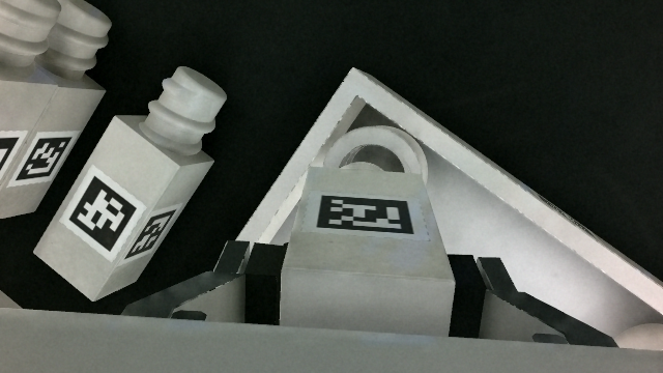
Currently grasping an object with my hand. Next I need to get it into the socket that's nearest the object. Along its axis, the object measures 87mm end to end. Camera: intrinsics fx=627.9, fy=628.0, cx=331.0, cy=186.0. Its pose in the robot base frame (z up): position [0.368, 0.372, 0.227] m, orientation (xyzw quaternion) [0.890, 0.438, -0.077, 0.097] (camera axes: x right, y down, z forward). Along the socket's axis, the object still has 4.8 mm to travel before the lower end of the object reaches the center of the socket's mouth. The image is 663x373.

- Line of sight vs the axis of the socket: 11 degrees
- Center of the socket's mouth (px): (373, 181)
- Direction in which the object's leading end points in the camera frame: [0.04, -0.31, 0.95]
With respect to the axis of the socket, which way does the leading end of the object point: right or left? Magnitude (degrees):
Left, 10 degrees
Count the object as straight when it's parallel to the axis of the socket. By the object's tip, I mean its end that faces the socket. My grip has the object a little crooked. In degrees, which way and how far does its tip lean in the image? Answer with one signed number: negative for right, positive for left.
10°
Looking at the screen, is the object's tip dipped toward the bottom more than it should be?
No
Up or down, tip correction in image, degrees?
Down 12°
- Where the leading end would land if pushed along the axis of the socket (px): (363, 190)
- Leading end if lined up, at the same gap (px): (370, 182)
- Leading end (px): (361, 191)
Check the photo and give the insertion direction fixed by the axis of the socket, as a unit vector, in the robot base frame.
[0.00, 0.00, -1.00]
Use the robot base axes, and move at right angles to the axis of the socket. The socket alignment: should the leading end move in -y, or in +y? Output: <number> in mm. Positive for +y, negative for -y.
4.1
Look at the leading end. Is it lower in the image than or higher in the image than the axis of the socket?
Lower
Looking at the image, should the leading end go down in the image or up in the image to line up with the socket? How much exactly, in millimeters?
Up, 2.9 mm
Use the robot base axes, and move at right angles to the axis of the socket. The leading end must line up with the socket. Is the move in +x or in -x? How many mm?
-x, 0.4 mm
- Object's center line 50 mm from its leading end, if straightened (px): (323, 216)
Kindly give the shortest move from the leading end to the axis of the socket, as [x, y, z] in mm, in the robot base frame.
[-0.4, 4.1, 0.0]
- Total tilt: 16 degrees
